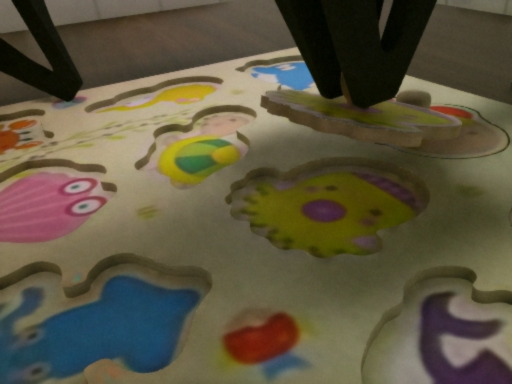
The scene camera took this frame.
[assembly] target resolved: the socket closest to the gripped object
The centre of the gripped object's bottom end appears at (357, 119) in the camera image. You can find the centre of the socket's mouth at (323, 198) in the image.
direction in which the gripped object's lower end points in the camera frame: [-0.12, 0.94, 0.33]
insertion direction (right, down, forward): [0.09, 0.88, 0.47]
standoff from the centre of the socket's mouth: 1.92 cm
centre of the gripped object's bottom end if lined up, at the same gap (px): (321, 138)
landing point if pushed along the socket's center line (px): (356, 176)

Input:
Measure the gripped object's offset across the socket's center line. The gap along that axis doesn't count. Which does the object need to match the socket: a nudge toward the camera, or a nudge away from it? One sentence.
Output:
It needs a nudge toward the camera.

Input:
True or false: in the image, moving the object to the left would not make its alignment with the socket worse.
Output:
True

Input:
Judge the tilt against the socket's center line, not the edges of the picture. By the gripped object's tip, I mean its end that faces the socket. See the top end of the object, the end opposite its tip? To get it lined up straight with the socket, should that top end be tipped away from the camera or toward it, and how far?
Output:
Toward the camera, 10 degrees.

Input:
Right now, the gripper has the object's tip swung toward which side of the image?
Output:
Left

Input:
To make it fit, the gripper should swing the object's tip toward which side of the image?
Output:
Right
